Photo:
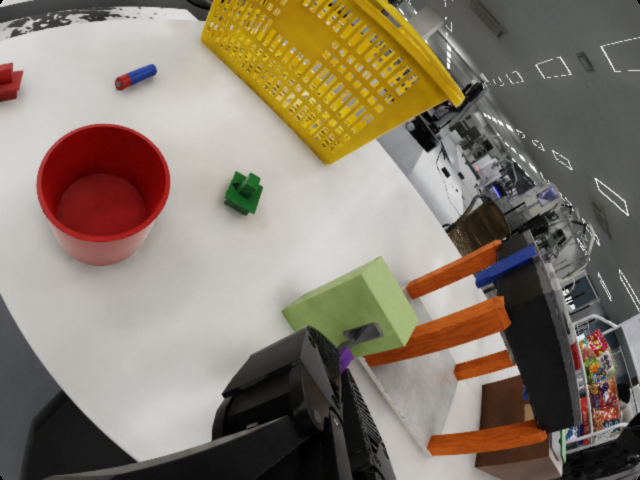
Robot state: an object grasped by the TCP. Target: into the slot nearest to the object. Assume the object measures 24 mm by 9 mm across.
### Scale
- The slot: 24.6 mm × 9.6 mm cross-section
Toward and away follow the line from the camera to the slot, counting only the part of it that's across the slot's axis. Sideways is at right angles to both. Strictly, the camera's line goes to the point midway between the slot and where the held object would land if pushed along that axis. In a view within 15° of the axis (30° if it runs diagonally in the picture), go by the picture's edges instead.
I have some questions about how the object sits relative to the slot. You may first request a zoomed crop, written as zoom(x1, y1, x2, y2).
zoom(290, 290, 390, 390)
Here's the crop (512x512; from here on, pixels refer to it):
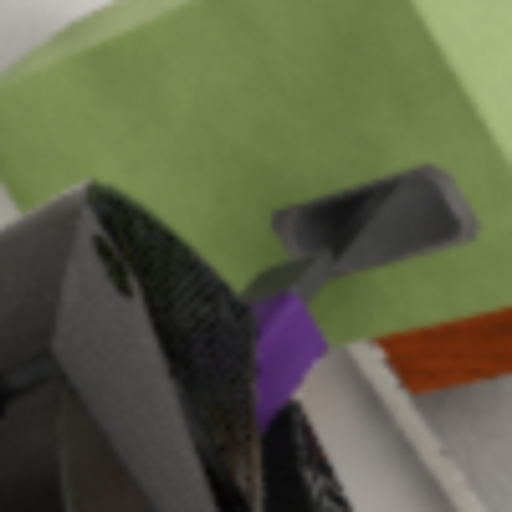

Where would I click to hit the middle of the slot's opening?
[371, 226]

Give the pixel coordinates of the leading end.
[309, 257]

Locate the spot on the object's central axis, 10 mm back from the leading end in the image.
[273, 300]

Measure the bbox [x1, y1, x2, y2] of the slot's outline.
[280, 171, 468, 275]

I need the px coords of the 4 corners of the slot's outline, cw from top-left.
[280, 216], [428, 171], [468, 235], [318, 275]

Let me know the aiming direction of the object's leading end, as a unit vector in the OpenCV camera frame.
[0.52, -0.24, 0.82]

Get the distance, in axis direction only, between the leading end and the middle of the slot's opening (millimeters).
2.3 mm

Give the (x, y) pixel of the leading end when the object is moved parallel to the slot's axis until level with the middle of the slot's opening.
[318, 247]

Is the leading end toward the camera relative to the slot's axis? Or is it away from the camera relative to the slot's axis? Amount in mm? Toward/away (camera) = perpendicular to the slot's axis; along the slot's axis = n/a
Away, 8.9 mm

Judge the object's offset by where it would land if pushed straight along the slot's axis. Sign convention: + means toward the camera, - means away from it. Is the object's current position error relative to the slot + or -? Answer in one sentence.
The error is -.

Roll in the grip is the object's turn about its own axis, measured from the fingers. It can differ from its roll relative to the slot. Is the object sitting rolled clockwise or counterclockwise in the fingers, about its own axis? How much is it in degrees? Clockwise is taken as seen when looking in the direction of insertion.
Counterclockwise, 0.8 degrees

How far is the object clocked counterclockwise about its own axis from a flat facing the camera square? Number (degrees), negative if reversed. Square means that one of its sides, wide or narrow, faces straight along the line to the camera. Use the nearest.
-25.1

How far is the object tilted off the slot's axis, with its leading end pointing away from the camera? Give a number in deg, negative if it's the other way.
5.1

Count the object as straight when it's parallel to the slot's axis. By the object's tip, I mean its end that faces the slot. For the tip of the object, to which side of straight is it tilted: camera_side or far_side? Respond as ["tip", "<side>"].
["tip", "far_side"]
